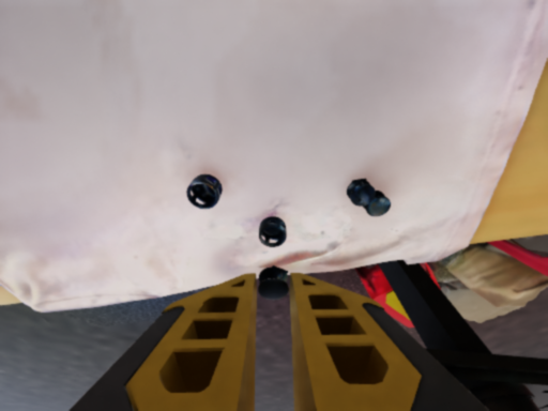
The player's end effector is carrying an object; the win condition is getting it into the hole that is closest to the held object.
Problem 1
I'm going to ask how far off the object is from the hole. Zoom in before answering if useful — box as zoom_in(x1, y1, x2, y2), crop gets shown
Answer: zoom_in(210, 180, 330, 300)
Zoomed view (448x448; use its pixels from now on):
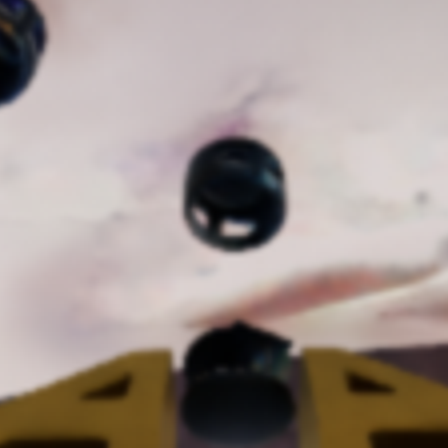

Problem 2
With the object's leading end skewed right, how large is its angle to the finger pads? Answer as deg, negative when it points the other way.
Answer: 0

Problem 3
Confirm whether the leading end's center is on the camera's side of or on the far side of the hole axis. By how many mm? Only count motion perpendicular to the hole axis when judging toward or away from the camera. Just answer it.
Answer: 1.7 mm to the camera's side
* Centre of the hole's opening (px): [235, 215]
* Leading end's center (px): [237, 360]
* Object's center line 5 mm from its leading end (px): [237, 396]
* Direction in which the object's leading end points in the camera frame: [-0.01, -0.53, 0.85]
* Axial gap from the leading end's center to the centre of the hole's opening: 29.1 mm
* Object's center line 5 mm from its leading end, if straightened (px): [237, 396]
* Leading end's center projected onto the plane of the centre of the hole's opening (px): [236, 206]
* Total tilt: 1 degree
